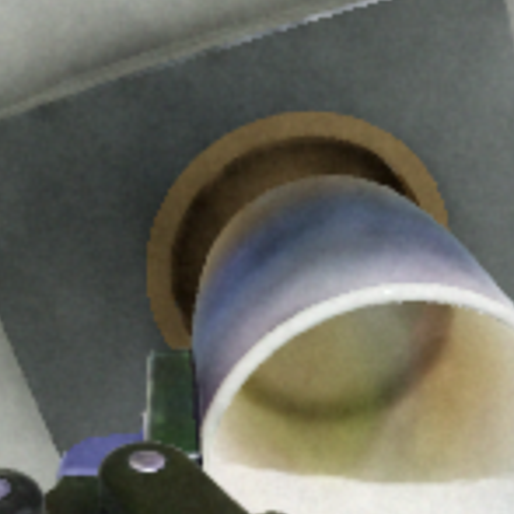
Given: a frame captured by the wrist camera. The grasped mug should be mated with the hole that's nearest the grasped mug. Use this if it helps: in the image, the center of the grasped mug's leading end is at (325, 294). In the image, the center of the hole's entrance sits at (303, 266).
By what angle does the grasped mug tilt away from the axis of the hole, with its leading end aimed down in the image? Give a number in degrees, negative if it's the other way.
-1

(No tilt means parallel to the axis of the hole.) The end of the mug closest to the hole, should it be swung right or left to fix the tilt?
It should be swung left.

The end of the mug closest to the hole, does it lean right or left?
It leans right.
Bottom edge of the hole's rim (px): (295, 384)
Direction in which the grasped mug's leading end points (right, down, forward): [-0.01, -0.44, 0.90]
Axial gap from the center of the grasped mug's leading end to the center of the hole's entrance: 19.2 mm
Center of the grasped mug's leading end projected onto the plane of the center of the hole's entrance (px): (304, 262)
